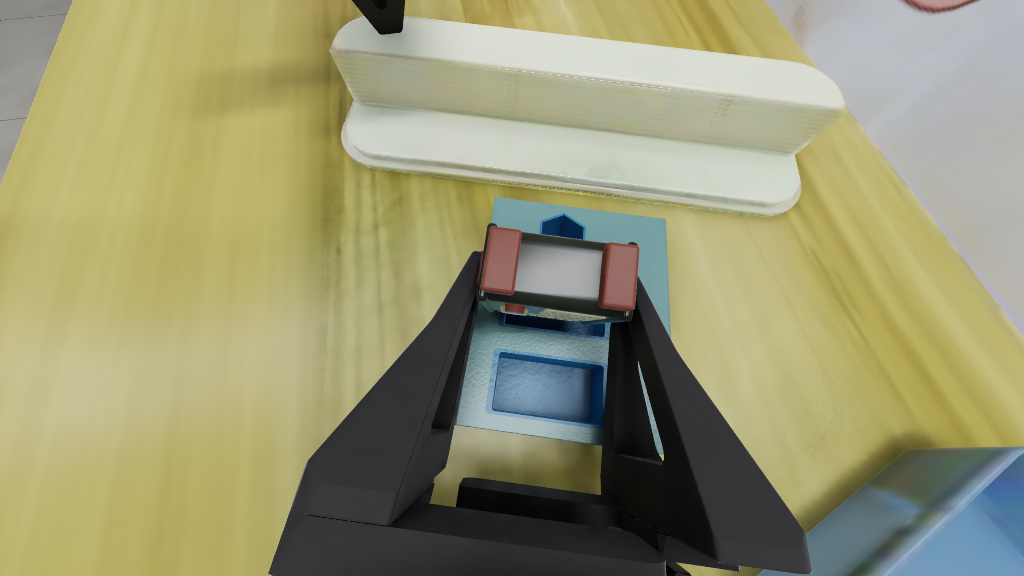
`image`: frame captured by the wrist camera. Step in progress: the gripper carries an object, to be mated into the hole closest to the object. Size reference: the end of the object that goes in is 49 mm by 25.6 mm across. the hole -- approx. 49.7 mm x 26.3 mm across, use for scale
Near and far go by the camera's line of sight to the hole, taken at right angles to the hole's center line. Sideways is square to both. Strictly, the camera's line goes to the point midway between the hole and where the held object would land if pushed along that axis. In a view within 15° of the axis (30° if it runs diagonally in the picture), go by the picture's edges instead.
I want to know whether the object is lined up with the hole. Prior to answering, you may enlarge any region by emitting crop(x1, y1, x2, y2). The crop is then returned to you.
crop(420, 100, 650, 330)
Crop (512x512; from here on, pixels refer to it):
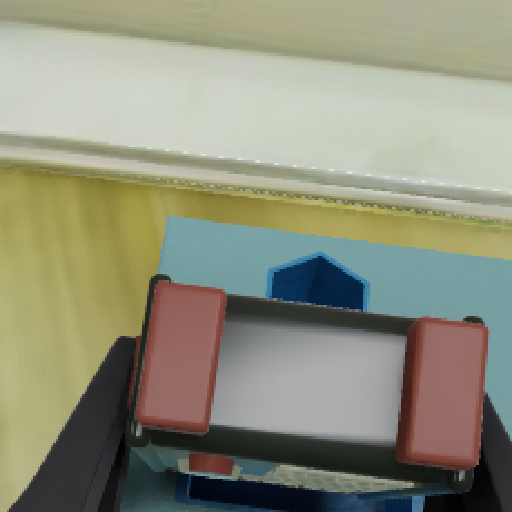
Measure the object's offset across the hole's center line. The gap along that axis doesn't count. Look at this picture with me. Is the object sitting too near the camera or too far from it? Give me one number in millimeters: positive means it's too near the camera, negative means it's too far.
-1.2 mm
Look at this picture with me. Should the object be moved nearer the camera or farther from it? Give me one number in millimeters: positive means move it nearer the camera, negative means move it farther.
+1.2 mm
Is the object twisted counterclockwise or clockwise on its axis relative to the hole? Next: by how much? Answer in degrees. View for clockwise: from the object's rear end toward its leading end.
0 deg
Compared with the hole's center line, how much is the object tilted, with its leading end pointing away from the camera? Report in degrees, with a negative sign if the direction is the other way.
11
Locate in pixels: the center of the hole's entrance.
(303, 456)
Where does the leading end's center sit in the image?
(266, 430)
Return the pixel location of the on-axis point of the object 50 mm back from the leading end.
(299, 390)
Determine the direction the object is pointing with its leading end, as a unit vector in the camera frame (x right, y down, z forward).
[-0.01, 0.14, 0.99]
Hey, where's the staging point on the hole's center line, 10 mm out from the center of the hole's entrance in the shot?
(311, 442)
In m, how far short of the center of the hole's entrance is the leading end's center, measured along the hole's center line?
0.0024 m
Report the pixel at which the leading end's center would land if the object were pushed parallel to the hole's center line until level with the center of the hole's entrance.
(265, 433)
